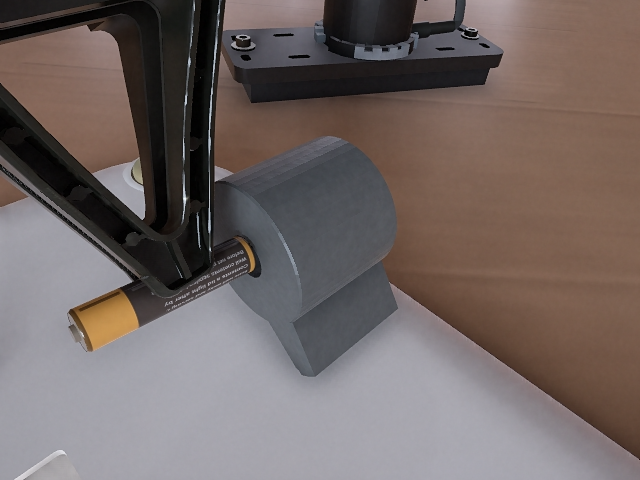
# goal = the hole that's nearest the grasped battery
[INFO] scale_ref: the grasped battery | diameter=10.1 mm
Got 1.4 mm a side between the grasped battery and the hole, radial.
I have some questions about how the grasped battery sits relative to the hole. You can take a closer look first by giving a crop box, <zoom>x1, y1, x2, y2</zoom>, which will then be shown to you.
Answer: <zoom>80, 160, 290, 370</zoom>
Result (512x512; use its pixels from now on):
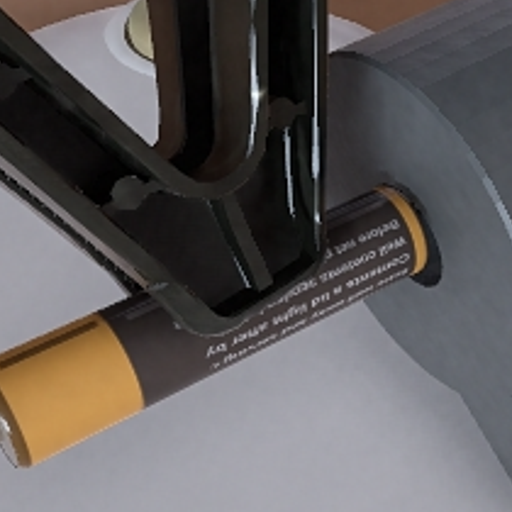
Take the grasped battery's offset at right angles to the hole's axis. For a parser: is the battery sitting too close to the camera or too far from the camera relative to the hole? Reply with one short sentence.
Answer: It is too close to the camera.
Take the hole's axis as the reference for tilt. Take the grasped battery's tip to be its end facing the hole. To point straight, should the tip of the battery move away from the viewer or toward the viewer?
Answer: toward
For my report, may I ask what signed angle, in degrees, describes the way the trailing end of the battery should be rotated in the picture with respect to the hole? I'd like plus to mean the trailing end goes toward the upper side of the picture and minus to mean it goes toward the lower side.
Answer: -3°
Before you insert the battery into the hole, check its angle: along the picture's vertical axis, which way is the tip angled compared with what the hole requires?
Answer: Down
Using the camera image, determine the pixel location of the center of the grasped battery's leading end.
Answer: (404, 226)
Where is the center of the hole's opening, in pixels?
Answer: (405, 236)
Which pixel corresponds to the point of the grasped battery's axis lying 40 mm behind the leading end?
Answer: (36, 400)
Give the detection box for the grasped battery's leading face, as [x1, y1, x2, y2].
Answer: [377, 183, 433, 268]
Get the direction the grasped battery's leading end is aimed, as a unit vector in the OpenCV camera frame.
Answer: [0.72, -0.37, 0.58]
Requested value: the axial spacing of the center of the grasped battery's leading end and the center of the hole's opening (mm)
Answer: 1.1 mm
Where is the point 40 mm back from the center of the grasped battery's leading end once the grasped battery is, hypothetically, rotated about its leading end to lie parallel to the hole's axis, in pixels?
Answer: (47, 424)
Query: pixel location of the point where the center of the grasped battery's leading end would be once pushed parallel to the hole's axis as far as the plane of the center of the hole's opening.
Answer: (412, 221)
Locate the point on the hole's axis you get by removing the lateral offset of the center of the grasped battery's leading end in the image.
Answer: (397, 240)
